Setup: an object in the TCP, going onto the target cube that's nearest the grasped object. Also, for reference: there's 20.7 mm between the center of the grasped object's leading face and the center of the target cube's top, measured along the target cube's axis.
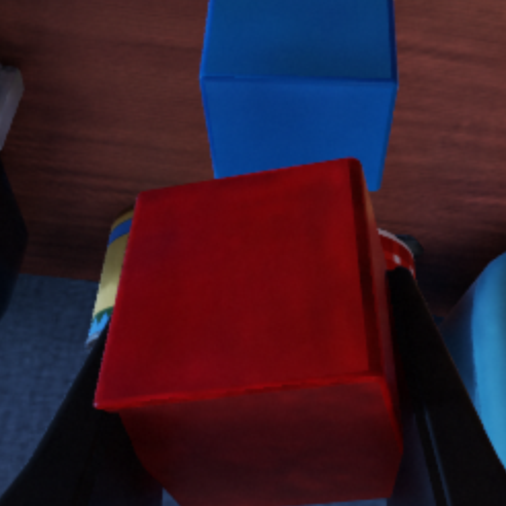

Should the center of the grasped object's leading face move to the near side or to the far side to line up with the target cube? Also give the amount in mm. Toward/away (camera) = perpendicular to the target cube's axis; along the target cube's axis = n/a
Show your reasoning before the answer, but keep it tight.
Leading end at x=273, y=245, target cube at x=298, y=141
Gap along the axis ≈ 20.7 mm
Pushed straight on, it lands at x=281, y=128
Its miss has a component of 12.2 px to the near side
Scale that way ≈ 3.9 px/mm
Offset = 12.2 / 3.9 = 3.1 mm
=> Far side, 3.1 mm
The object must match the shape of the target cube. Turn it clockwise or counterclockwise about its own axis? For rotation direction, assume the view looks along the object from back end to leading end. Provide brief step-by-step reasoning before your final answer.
Across its leading end, its midline runs from x=173, y=260 to x=378, y=230
Matched to the target cube, that would run from x=167, y=245 to x=379, y=246
So it's rolled about 13° counterclockwise
=> Clockwise
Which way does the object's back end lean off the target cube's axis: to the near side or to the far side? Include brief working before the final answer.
If it were straight, the object would be seen about 61° from end-on
It's seen about 51° from end-on
Its back end leans 61 - 51 = 10° to the near side, so its leading end points to the far side
=> Near side
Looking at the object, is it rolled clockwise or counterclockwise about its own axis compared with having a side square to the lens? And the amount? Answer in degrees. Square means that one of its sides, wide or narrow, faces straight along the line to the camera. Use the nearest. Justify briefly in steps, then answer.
Across its leading end, its midline runs from x=173, y=260 to x=378, y=230
Square to the camera, that would run from x=166, y=242 to x=378, y=248
So it's rolled about 16° counterclockwise
=> Counterclockwise, 16°
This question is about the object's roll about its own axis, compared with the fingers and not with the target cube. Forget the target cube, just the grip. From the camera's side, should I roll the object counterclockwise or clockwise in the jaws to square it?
clockwise
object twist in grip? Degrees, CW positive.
-13°
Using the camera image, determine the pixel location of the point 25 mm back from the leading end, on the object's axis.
x=267, y=418
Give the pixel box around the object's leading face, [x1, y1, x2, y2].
[132, 152, 393, 318]
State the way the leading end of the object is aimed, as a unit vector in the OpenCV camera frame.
[0.00, -0.71, 0.71]
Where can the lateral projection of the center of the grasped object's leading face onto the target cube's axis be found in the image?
x=292, y=257
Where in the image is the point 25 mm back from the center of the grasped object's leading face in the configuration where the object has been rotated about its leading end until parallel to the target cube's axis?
x=260, y=432
